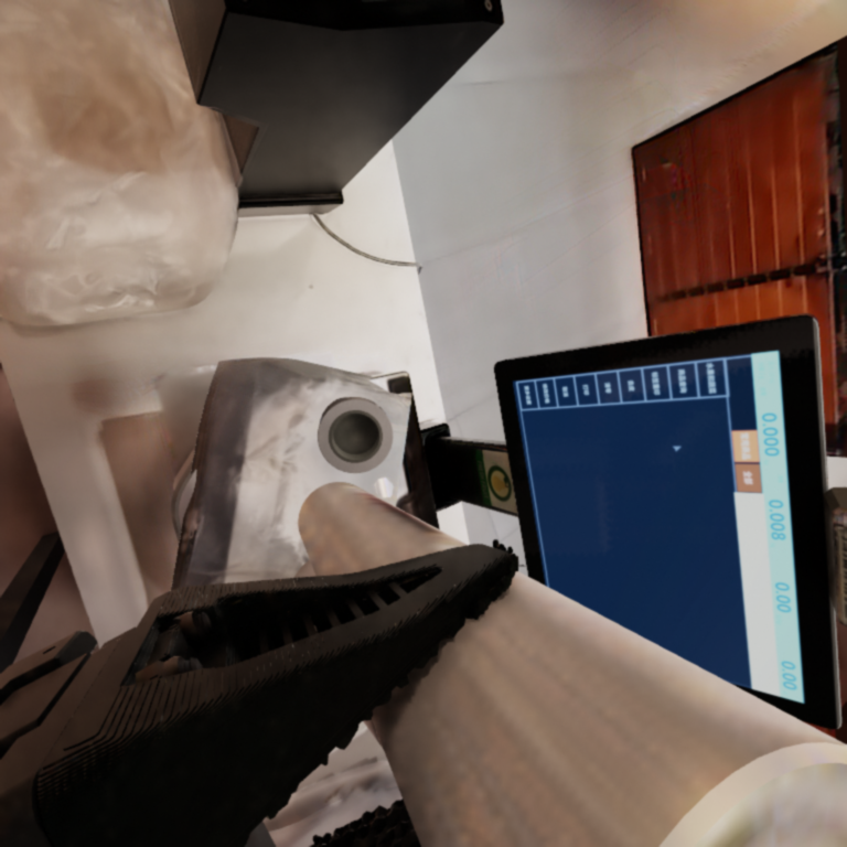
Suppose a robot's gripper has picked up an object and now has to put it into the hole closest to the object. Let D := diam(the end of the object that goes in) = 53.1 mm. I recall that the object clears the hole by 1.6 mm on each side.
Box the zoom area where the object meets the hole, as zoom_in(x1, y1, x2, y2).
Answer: zoom_in(130, 300, 520, 690)
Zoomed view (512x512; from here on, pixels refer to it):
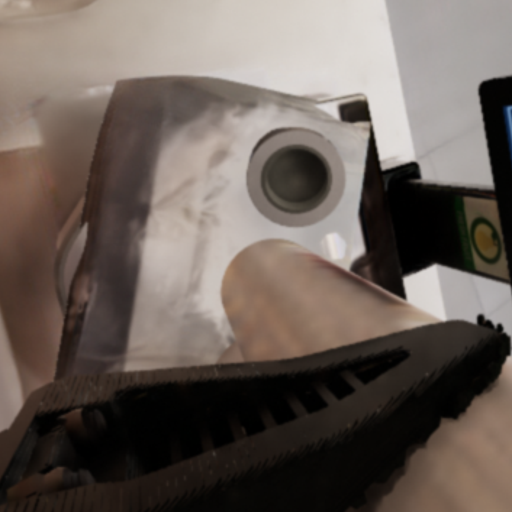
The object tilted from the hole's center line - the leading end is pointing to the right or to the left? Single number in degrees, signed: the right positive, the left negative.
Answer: -11
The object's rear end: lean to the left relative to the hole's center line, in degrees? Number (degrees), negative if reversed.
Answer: -11
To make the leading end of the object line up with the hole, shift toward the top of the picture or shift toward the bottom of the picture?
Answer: Up
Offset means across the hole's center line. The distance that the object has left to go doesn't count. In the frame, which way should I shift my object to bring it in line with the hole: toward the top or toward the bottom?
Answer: top
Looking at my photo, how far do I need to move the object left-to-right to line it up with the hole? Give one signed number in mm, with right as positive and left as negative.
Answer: +14 mm
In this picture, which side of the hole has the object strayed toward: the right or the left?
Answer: It has strayed toward the left.
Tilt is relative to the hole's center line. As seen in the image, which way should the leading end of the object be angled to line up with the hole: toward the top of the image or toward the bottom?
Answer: top
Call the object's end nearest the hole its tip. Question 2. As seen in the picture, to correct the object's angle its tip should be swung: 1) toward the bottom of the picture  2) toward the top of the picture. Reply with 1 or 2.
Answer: 2
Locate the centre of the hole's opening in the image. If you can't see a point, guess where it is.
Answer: (296, 179)
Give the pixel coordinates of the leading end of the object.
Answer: (271, 287)
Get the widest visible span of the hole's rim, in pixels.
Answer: 63 px
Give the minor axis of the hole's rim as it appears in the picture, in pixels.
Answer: 61 px
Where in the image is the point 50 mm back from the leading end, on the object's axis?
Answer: (288, 306)
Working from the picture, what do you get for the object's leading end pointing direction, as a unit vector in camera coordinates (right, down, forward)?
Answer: [-0.33, 0.02, 0.94]
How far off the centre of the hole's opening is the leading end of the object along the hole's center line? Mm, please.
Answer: Can't tell exactly from nearly end-on: roughly 220 to 276 mm. A look from the side would help.
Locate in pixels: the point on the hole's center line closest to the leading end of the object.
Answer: (297, 245)
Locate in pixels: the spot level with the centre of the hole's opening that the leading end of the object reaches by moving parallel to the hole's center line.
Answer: (281, 204)
